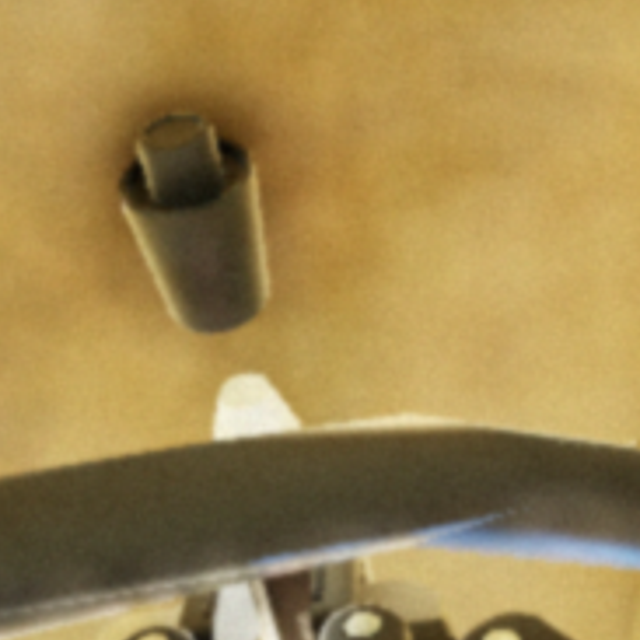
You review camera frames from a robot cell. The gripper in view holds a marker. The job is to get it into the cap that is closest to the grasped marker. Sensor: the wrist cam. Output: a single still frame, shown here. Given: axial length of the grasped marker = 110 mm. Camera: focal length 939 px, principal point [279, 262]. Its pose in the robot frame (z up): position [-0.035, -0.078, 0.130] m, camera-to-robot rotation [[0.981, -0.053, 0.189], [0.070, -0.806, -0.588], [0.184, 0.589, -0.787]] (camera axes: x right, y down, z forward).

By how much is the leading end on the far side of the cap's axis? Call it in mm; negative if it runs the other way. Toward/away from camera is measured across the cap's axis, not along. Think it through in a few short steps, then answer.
Leading end at [244, 391], cap at [219, 298]
Gap along the axis ≈ 12.0 mm
Pushed straight in, it lands at [229, 335]
Its miss has a component of 37.7 px nearer to the camera
Scale that way ≈ 4.39 px/mm
Offset = 37.7 / 4.39 = 8.6 mm
Answer: -8.6

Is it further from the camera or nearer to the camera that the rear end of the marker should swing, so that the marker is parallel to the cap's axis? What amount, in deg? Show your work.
Leading end at [244, 391]
50 mm back along its center line: [297, 593]
If it were straight, that would be at [294, 573]
The difference has a component of 20.8 px nearer to the camera
At about 4.78 px/mm, that's 20.8 / 4.78 = 4.4 mm
Its rear end leans asin(4.4 / 50) = 5° that way, so its leading end points further from the camera
Answer: further, 5°

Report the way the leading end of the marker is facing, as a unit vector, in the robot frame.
[-0.23, 0.97, -0.08]

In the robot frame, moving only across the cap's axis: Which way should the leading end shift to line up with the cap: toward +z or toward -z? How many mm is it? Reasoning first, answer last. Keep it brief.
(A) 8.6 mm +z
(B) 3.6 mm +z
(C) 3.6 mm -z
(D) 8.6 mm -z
Move to the right ≈ 0.1 mm, along [0.97, 0.24, -0.04]
Move further from the camera ≈ 8.6 mm, along [-0.04, 0.00, -1.00]
z: 0.1 × -0.04 + 8.6 × -1.0 = -8.6 mm
Answer: D

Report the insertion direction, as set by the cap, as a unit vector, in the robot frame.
[-0.24, 0.97, 0.01]

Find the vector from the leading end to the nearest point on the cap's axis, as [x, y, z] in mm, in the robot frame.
[-0.3, 0.0, -8.6]

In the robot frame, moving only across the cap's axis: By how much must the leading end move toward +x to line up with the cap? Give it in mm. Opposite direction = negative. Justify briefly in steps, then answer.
Move to the right ≈ 0.1 mm, along [0.97, 0.24, -0.04]
Move further from the camera ≈ 8.6 mm, along [-0.04, 0.00, -1.00]
x: 0.1 × 0.97 + 8.6 × -0.04 = -0.2 mm
Answer: -0.2
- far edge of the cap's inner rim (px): [211, 270]
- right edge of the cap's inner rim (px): [265, 286]
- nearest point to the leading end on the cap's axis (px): [234, 354]
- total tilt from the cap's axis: 5°
